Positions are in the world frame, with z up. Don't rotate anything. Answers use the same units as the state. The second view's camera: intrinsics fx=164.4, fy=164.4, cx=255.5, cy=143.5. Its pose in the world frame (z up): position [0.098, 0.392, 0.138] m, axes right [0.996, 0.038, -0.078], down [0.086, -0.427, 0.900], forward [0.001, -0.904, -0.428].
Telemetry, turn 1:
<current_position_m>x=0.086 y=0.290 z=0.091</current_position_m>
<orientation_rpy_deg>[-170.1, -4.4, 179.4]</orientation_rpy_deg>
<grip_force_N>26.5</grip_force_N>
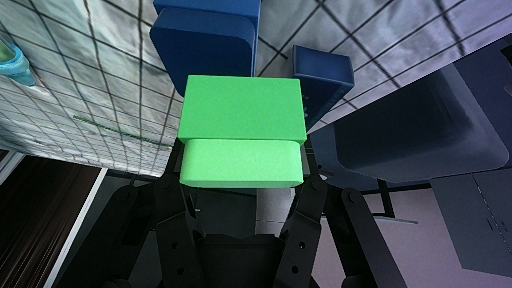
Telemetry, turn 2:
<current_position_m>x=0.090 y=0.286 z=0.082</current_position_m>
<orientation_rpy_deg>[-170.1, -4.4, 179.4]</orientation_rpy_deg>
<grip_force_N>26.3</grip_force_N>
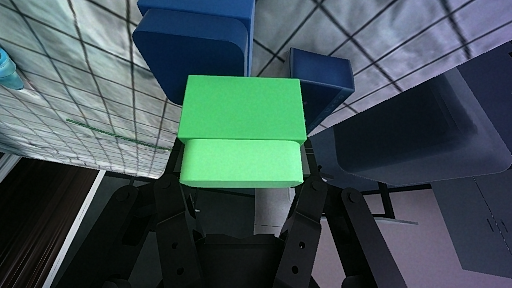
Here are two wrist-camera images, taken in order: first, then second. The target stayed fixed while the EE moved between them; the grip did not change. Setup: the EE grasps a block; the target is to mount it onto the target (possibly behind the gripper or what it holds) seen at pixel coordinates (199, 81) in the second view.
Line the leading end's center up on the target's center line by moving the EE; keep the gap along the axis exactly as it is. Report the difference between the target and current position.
x=-0.031 y=0.016 z=0.000
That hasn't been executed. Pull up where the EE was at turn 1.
x=0.086 y=0.290 z=0.091
